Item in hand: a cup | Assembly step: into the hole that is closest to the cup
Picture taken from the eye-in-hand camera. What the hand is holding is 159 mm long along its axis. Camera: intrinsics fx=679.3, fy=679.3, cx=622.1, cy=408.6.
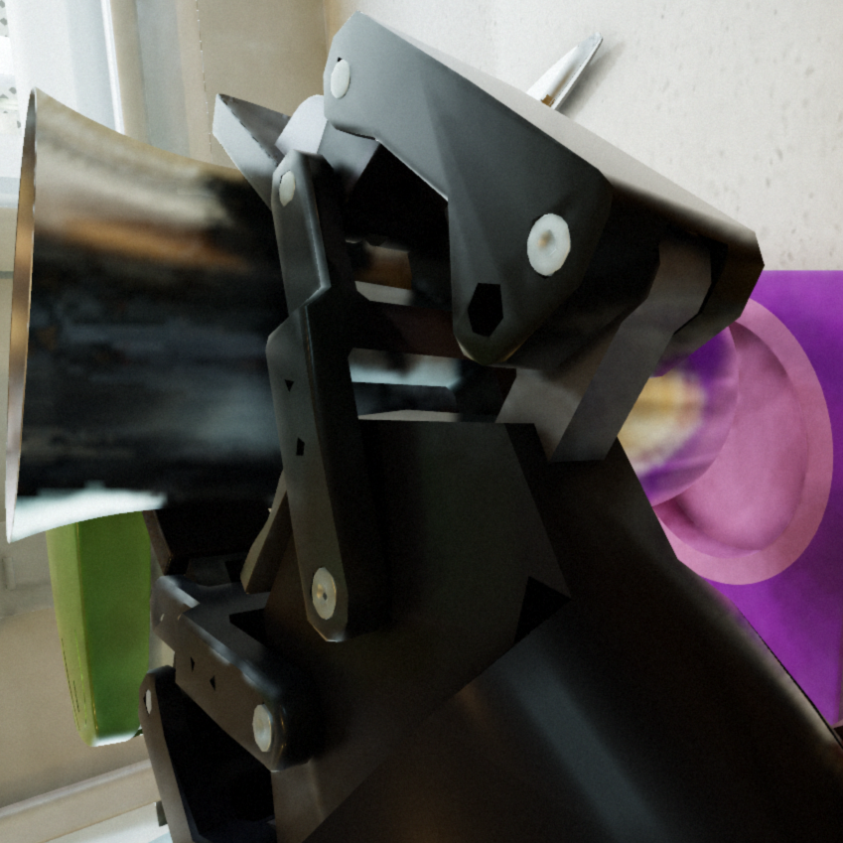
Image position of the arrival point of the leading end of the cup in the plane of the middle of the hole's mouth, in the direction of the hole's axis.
(694,382)

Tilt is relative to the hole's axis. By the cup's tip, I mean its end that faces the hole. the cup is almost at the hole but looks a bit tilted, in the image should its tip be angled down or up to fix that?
its tip should be angled up.

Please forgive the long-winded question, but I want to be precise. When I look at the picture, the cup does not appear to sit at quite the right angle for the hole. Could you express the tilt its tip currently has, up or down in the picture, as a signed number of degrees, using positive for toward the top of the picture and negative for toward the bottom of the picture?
-7°

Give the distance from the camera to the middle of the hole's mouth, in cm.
24.2 cm

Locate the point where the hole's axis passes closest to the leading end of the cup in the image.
(657,445)

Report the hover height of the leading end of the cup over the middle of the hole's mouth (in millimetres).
21.7 mm

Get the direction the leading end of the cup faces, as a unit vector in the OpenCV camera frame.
[0.72, 0.04, 0.69]

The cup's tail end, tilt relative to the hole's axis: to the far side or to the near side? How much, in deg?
near side, 8 deg

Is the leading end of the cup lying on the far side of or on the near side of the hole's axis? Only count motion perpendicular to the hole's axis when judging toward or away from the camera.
far side

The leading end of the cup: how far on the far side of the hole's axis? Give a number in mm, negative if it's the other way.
1.3

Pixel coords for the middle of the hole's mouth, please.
(704,437)

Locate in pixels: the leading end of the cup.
(647,386)
